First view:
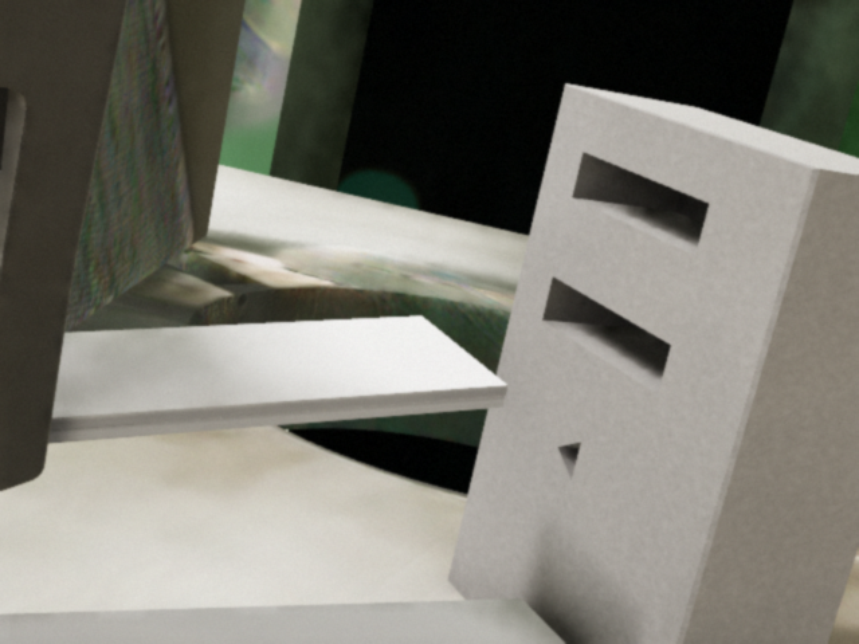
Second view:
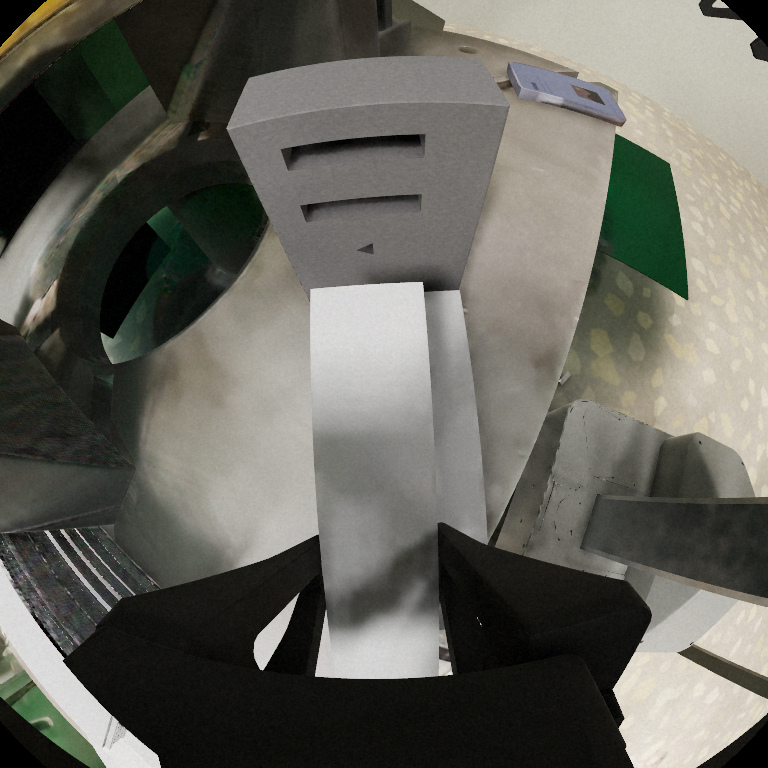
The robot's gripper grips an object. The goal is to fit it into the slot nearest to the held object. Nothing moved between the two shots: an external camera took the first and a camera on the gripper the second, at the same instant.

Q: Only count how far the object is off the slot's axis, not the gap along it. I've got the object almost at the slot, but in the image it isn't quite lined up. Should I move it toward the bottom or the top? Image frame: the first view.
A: top

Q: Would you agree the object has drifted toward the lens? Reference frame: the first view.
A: No

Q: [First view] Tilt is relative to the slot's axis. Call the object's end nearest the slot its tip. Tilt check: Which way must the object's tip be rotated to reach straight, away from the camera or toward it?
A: The tip must be rotated 3° away from the camera.

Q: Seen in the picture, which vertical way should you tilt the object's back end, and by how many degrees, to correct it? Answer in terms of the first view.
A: Up, 7°
